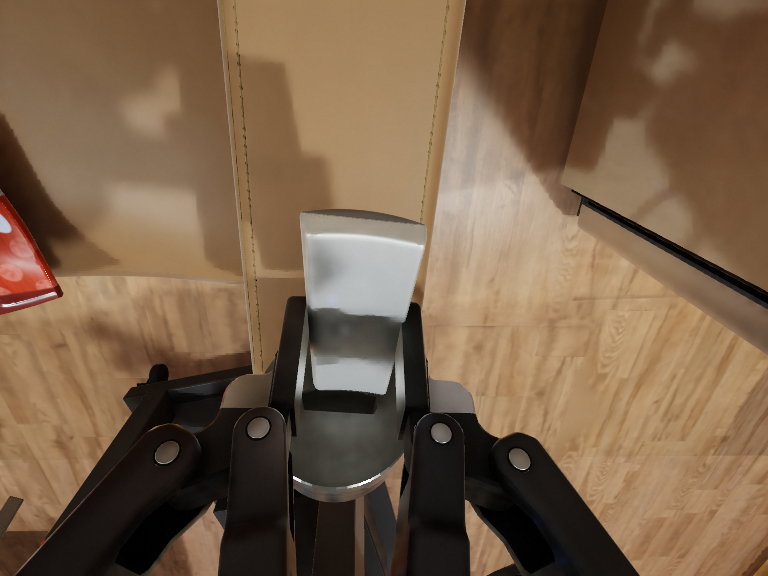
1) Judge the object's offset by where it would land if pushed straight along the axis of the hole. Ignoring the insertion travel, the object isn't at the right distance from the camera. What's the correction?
Bring it closer to the camera.

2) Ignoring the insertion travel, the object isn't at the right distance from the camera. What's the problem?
It's too far from the camera.

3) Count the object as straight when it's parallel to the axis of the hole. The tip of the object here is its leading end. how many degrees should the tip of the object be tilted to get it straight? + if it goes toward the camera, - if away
-4°

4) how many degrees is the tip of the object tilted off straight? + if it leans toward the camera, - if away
+4°

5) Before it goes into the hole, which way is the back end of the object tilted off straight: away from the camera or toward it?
The back end is tilted 4° away from the camera.

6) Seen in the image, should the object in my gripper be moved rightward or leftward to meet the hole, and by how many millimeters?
Leftward, 4.7 mm

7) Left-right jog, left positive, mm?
4.7 mm
